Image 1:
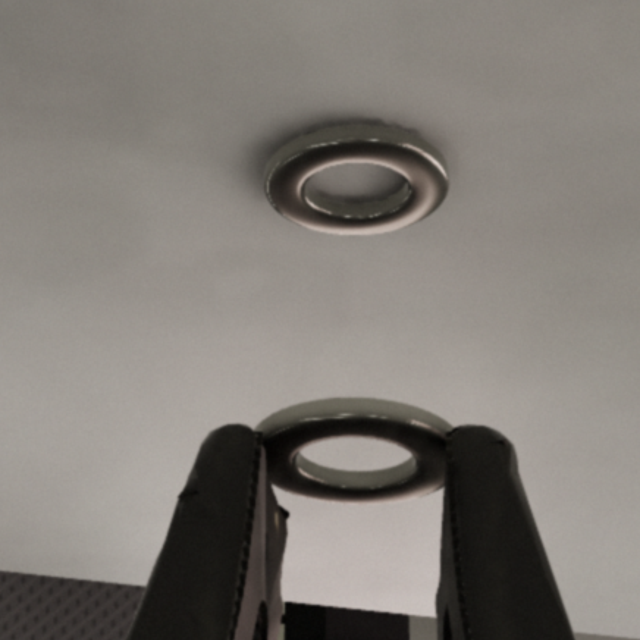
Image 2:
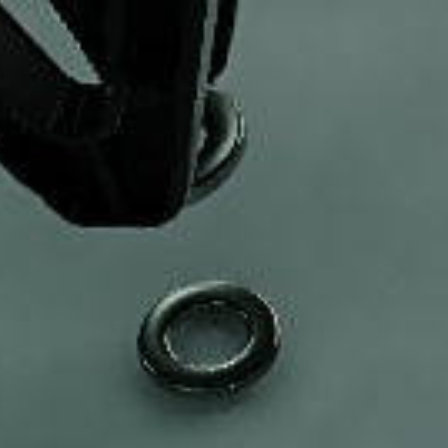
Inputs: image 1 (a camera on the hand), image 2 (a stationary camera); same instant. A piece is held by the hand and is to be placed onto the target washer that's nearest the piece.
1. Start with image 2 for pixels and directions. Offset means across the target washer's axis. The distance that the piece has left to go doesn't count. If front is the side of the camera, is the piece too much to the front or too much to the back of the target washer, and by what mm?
Too much to the back, 0.7 mm.

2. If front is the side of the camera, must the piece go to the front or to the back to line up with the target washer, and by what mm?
To the front, 0.7 mm.

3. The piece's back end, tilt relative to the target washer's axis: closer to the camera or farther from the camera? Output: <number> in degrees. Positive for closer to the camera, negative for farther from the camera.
-1

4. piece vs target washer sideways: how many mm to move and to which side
2.6 mm, right

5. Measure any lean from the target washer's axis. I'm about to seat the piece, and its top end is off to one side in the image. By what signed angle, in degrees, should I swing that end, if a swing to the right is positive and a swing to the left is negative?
7°

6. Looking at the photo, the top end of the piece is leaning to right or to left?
left

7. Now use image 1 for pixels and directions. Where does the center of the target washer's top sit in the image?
(356, 193)

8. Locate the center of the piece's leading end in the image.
(356, 446)

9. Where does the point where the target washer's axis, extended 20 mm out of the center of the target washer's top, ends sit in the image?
(358, 368)

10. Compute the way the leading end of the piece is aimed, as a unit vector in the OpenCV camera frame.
[0.05, -0.84, 0.54]

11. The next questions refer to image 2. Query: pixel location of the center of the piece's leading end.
(162, 155)

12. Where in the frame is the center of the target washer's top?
(207, 333)

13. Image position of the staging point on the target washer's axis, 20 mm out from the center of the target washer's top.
(193, 217)

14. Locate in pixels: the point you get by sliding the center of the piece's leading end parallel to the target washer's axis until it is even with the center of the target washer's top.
(188, 332)

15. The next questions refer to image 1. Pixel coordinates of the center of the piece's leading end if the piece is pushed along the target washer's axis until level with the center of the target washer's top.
(353, 179)
